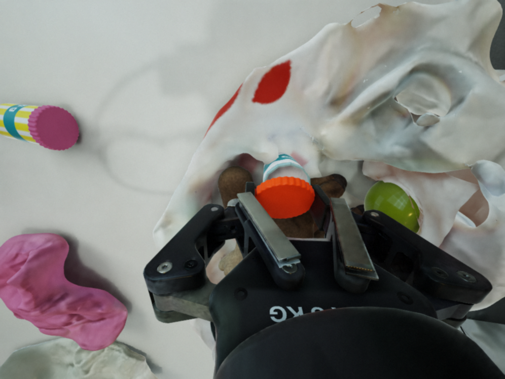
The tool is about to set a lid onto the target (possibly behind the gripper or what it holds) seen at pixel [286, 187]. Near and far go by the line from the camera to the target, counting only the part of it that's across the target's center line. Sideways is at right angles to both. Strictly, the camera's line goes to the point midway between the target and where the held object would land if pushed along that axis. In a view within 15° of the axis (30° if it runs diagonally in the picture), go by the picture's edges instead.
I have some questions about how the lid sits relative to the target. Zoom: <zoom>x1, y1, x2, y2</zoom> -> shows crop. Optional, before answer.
<zoom>210, 130, 330, 250</zoom>
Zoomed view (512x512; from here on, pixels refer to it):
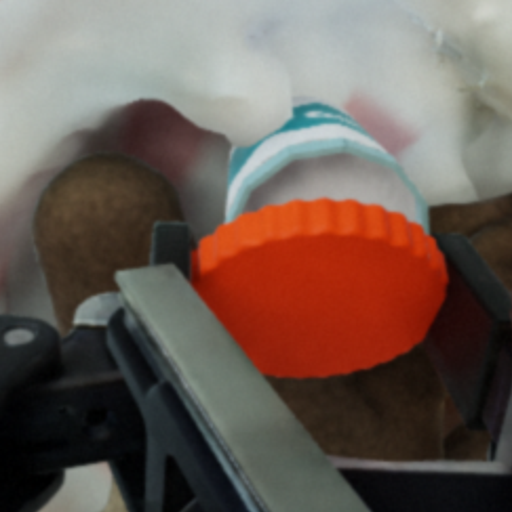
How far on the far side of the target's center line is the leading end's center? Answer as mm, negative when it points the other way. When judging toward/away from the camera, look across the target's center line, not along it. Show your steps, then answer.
Leading end at [309, 281], target at [328, 243]
Gap along the axis ≈ 20.4 mm
Pushed straight on, it lands at [296, 237]
Its miss has a component of 15.1 px to the near side
Scale that way ≈ 4.0 px/mm
Offset = 15.1 / 4.0 = 3.8 mm
Final answer: -3.8
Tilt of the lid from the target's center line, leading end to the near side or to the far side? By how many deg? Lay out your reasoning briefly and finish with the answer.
Leading end at [309, 281]
10 mm back along its center line: [313, 324]
If it were straight, that would be at [317, 307]
The difference has a component of 17.8 px to the far side
At about 4.46 px/mm, that's 17.8 / 4.46 = 4.0 mm
Its tail end leans asin(4.0 / 10) = 24° that way, so its leading end points to the near side
Final answer: 24 degrees to the near side
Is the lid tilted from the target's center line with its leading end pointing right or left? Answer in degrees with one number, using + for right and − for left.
10
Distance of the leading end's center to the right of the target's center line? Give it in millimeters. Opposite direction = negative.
-6.2
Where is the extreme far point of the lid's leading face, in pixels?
[341, 345]
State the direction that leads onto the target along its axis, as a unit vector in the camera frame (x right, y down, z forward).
[0.00, -0.45, 0.89]
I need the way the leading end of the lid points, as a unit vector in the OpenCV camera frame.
[0.01, -0.79, 0.61]
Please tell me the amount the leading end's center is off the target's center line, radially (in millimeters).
7.2
